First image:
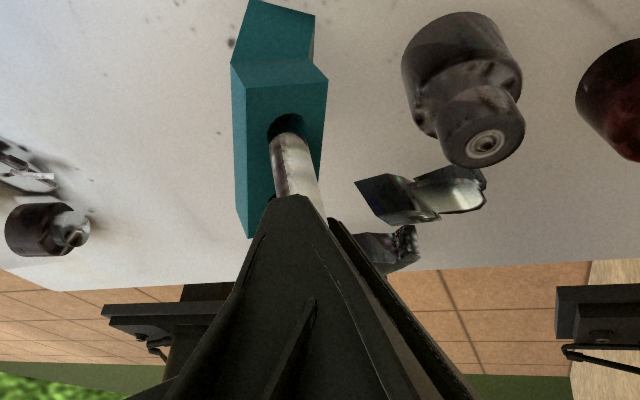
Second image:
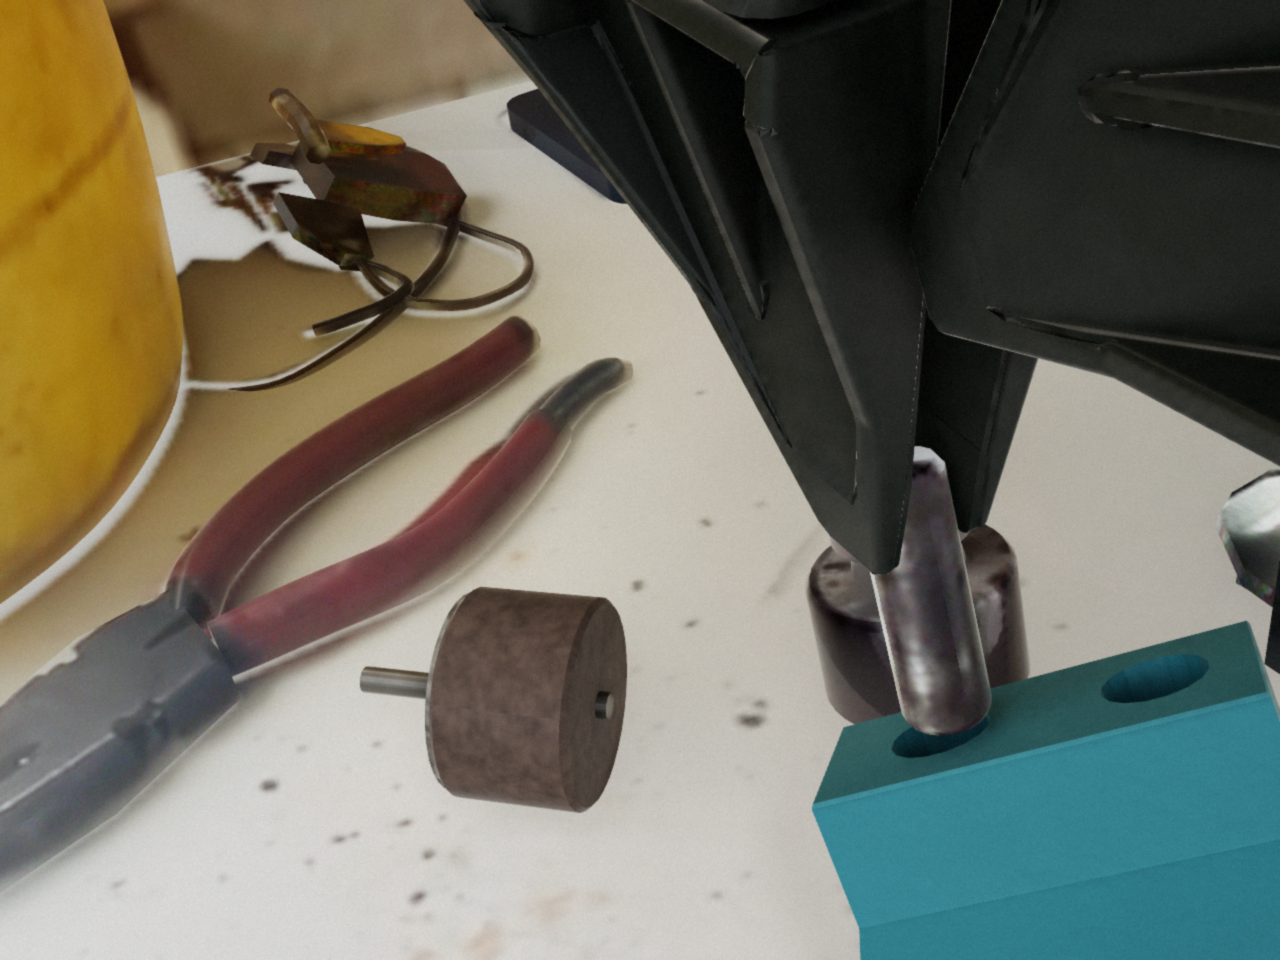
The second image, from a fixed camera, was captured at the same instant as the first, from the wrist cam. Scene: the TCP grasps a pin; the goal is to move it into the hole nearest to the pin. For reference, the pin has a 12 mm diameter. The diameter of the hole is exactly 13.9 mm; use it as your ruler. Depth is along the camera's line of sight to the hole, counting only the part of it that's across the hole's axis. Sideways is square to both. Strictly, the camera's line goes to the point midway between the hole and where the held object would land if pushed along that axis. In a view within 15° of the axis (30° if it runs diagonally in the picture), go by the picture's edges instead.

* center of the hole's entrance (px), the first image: x=288, y=133
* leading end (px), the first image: x=287, y=144
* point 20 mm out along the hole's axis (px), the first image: x=310, y=168
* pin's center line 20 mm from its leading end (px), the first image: x=297, y=190
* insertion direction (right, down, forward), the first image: [-0.37, -0.60, 0.71]
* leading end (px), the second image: x=948, y=714
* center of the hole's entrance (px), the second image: x=940, y=733
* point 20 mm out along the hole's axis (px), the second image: x=889, y=600
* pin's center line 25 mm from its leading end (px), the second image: x=913, y=550
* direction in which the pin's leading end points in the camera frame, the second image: [0.25, 0.91, 0.34]
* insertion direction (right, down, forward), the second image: [0.37, 0.92, 0.13]
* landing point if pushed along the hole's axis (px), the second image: x=955, y=732
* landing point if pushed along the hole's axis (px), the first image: x=285, y=139

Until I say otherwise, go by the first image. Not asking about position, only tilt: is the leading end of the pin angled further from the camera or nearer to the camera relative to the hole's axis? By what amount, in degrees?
nearer, 4 degrees

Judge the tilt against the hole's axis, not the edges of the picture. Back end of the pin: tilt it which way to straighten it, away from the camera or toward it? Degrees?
Toward the camera, 4°

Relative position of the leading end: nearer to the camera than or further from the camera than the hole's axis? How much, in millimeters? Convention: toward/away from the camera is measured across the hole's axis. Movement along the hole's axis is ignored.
further, 1.4 mm

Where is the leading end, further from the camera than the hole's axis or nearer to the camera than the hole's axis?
further

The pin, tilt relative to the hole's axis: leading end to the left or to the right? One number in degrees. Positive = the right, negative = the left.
13

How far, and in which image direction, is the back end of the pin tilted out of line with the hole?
13° to the left

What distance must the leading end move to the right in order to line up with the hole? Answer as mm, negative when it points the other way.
2.0

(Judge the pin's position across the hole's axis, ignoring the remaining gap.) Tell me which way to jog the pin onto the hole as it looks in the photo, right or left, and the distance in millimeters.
Right, 2.0 millimeters
